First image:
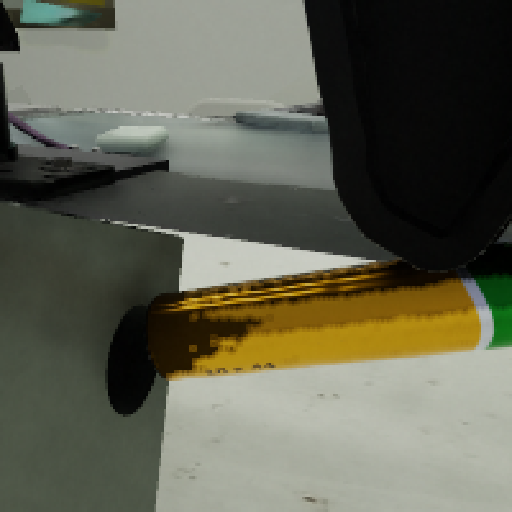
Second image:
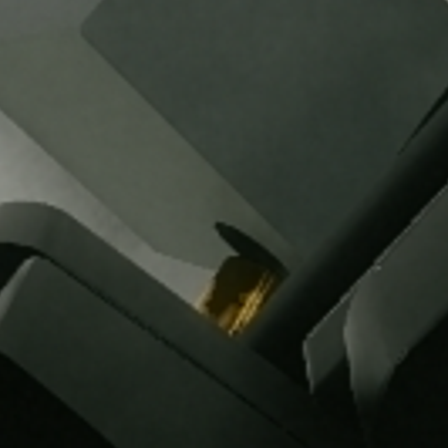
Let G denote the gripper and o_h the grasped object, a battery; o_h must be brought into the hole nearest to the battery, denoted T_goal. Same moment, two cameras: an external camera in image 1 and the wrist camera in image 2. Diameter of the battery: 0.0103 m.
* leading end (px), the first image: (164, 338)
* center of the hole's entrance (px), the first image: (135, 360)
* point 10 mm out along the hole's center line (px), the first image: (214, 374)
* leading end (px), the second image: (258, 277)
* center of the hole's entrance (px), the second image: (252, 252)
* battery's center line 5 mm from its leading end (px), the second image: (240, 307)
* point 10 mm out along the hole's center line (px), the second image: (208, 311)
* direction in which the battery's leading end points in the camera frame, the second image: [0.47, -0.75, 0.46]
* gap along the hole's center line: 3 mm
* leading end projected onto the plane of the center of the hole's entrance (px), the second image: (270, 261)
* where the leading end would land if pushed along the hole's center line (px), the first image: (142, 334)

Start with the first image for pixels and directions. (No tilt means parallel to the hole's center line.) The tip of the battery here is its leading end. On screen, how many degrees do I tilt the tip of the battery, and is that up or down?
14.4°, up

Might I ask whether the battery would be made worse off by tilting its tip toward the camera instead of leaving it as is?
No

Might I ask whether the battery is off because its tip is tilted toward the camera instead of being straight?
No

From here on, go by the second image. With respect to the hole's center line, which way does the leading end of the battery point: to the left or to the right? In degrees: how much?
5.4° left

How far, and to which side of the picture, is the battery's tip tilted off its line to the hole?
5.4° to the left
